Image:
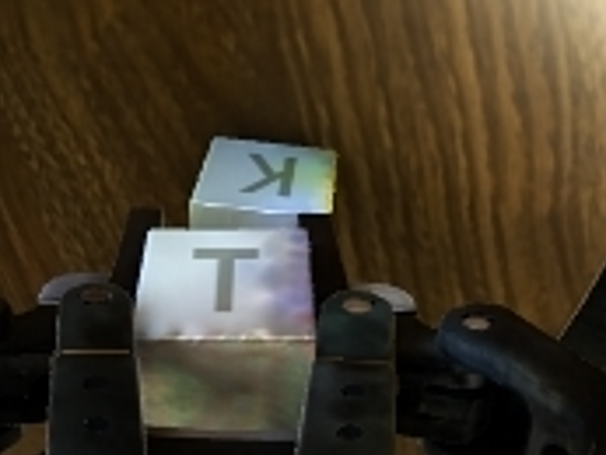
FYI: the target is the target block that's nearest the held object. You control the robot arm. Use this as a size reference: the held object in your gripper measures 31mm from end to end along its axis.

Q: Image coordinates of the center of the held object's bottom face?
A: [228, 288]
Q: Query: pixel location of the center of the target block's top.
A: [255, 264]
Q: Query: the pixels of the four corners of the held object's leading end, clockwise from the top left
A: [147, 225], [308, 226], [303, 344], [156, 343]
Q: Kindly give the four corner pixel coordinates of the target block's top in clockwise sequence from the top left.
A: [188, 201], [329, 218], [318, 322], [187, 305]
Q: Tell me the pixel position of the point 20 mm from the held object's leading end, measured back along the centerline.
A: [225, 359]
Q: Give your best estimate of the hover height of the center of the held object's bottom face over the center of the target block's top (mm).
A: 19.8 mm
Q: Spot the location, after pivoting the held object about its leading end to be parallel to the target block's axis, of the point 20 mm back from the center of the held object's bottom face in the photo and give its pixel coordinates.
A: [209, 360]
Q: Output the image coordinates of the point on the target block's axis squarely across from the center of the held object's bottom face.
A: [240, 325]
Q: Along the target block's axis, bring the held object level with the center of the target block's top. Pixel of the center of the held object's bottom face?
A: [244, 229]
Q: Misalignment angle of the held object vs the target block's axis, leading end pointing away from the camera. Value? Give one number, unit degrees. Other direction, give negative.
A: 3.1
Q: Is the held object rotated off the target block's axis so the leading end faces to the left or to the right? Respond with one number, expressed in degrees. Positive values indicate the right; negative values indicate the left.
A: -7.6
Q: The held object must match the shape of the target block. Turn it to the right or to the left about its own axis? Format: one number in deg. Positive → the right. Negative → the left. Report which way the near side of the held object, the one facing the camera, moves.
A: 2.6
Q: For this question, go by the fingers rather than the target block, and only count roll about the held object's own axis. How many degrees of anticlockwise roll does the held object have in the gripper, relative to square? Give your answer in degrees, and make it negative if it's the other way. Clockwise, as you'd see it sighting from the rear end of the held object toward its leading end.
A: 2.1
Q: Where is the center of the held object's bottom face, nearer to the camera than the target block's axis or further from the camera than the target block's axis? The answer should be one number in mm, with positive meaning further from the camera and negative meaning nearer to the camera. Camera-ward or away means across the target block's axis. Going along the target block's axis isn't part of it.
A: -8.9
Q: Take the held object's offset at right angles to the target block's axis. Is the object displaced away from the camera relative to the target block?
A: No
